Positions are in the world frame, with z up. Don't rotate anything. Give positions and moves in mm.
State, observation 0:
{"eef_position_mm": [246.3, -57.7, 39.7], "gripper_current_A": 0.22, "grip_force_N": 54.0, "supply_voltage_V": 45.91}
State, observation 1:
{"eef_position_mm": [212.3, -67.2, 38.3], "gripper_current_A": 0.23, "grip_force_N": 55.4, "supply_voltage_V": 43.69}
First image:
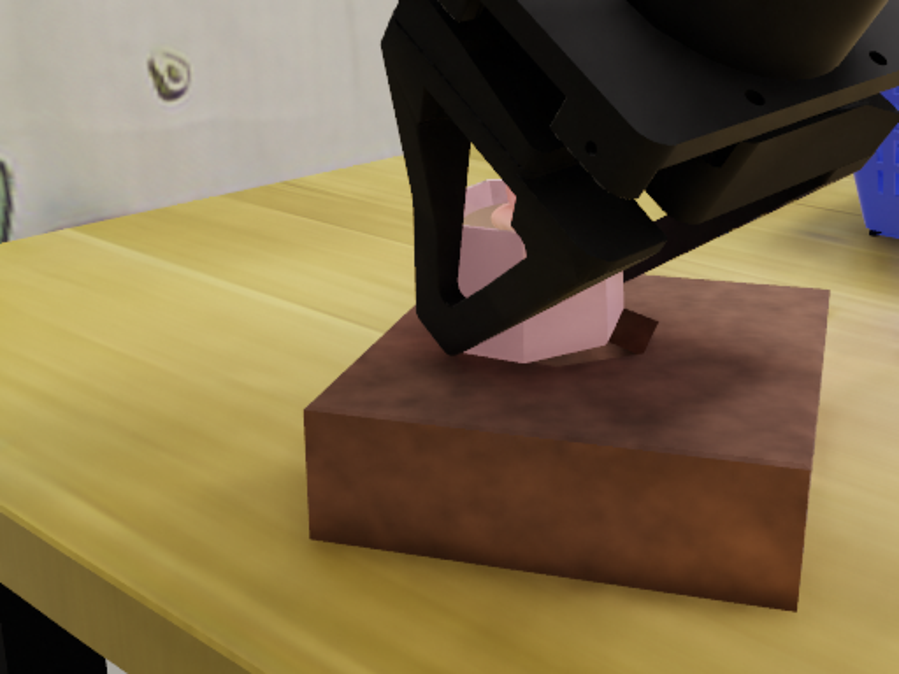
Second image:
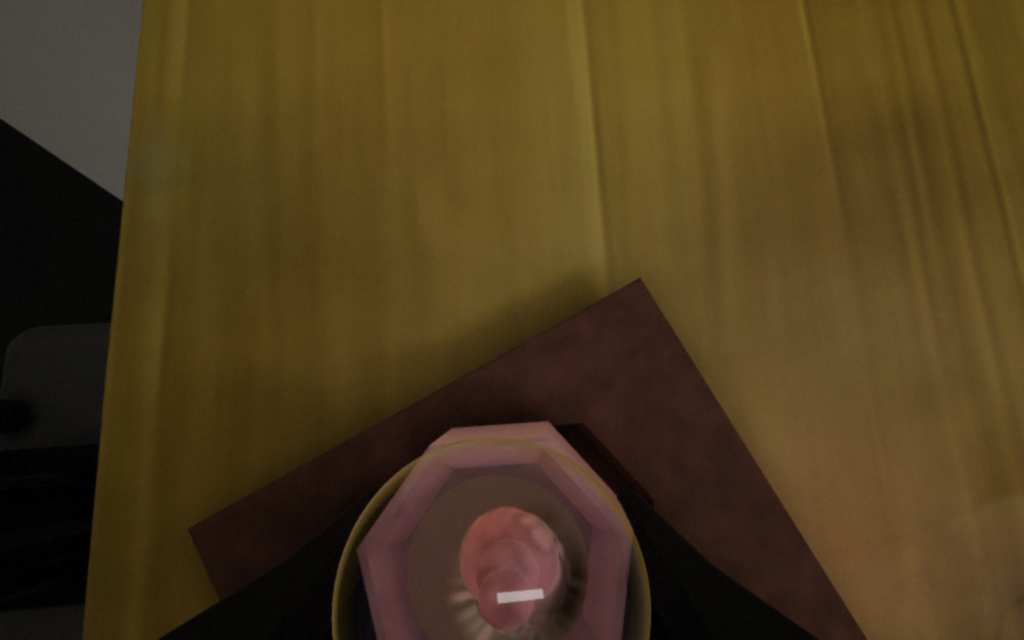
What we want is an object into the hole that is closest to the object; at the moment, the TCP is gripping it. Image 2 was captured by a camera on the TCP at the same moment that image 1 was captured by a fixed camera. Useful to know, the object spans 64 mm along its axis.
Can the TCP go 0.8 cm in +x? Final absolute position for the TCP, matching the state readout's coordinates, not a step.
[220.3, -67.2, 38.3]
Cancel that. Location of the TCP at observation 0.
[246.3, -57.7, 39.7]
